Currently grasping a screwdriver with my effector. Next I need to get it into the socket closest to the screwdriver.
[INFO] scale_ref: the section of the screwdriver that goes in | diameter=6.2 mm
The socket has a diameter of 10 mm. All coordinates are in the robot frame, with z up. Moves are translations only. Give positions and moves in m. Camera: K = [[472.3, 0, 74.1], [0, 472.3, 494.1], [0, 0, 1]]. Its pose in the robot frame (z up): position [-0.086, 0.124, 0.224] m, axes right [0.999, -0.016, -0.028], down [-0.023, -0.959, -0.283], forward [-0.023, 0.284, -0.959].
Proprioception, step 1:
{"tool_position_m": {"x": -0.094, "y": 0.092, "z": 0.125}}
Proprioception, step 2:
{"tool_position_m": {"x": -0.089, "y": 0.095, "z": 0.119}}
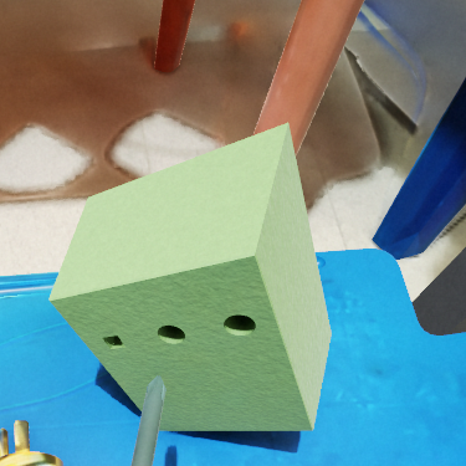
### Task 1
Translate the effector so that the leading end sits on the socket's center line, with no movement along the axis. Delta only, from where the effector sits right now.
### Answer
{"x": 0.000, "y": 0.000, "z": -0.007}
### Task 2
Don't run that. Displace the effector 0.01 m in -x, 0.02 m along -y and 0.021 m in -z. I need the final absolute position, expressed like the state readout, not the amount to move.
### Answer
{"x": -0.099, "y": 0.075, "z": 0.098}
